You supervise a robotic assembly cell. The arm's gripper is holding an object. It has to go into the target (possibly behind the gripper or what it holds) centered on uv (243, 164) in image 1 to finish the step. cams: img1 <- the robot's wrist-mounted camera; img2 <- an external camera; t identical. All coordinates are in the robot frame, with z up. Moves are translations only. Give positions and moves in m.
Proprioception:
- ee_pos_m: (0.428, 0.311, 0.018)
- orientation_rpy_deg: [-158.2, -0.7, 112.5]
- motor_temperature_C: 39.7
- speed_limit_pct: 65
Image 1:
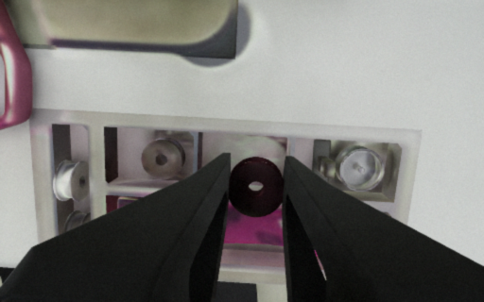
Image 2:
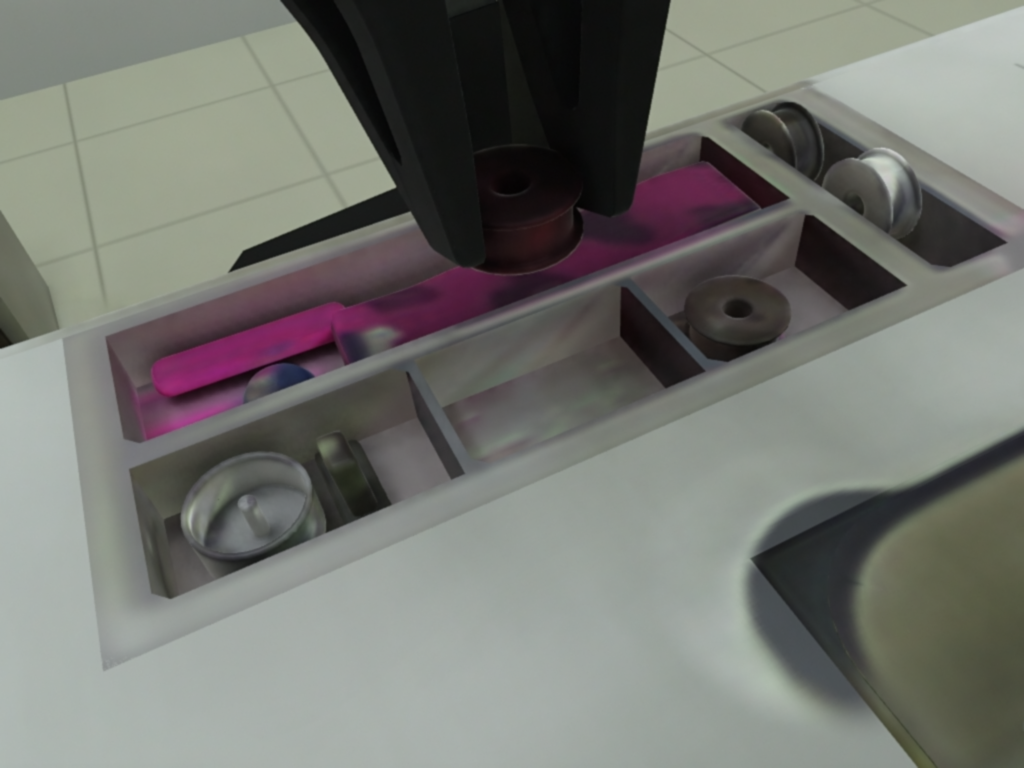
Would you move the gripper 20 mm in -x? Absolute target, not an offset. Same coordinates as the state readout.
(0.408, 0.311, 0.018)
